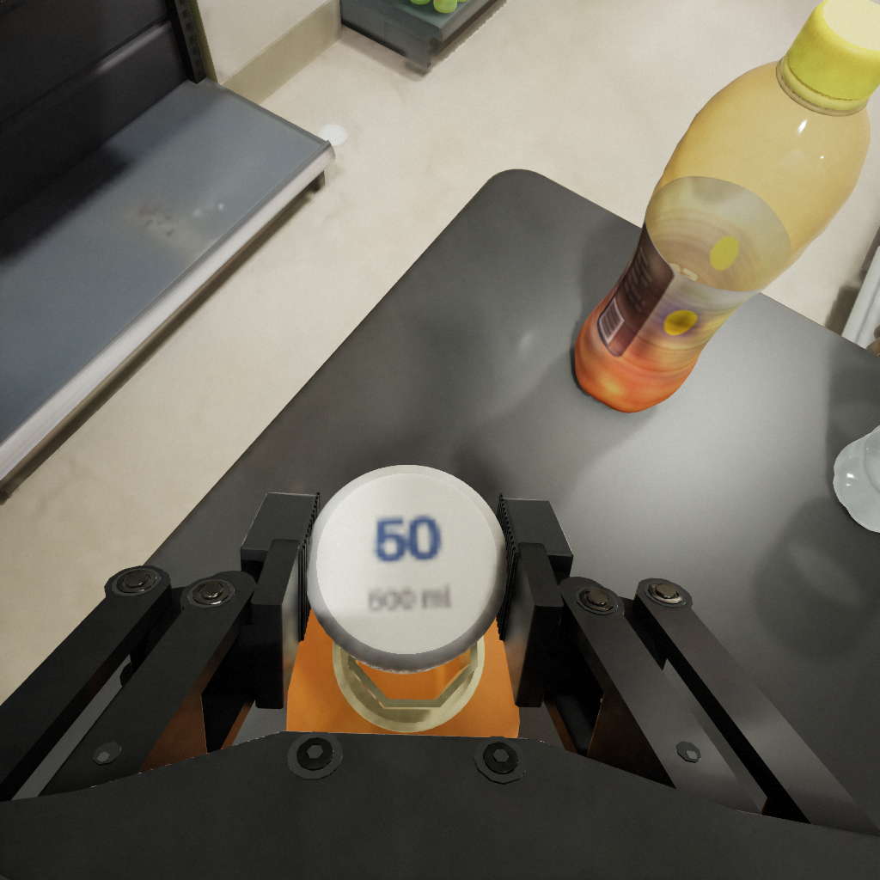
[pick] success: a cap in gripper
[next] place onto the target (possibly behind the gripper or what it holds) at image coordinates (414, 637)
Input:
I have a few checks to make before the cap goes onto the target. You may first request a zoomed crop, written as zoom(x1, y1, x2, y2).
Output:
zoom(260, 390, 620, 750)
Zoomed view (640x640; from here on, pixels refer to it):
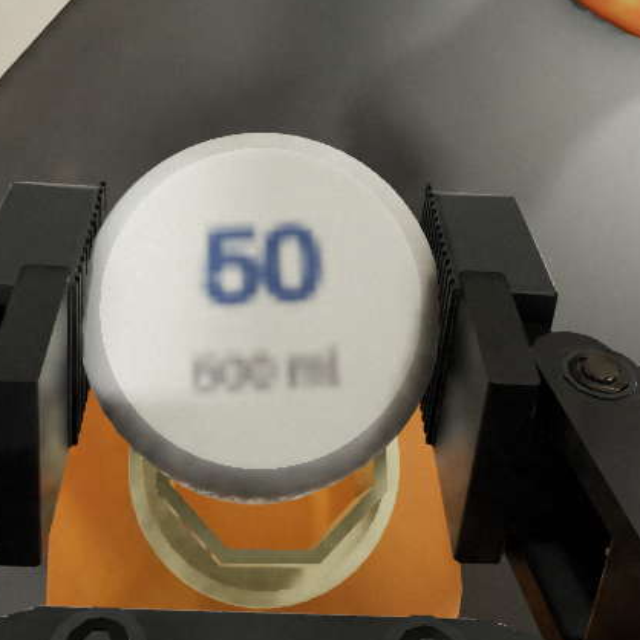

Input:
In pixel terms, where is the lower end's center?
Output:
[258, 337]

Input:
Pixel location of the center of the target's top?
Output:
[273, 439]

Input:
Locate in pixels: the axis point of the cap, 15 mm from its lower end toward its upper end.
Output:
[261, 311]

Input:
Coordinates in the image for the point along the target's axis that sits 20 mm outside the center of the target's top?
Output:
[285, 412]

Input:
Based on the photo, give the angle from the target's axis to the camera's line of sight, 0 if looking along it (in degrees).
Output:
8 degrees

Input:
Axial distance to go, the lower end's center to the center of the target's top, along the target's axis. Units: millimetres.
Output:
Unclear when looking along the axis: roughly 0 to 13 mm. A look from the side would settle it.

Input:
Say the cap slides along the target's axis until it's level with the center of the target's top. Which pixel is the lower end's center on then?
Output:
[254, 357]

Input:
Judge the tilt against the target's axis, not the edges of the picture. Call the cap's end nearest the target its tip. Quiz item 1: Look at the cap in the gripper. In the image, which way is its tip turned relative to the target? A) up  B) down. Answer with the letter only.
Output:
A

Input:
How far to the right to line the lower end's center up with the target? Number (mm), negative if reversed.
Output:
+2.3

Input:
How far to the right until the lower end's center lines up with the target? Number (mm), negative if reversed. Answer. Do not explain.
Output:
+2.3

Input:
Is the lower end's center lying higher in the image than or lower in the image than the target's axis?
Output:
Higher

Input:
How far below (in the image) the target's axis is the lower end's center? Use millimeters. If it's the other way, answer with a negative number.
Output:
-8.9
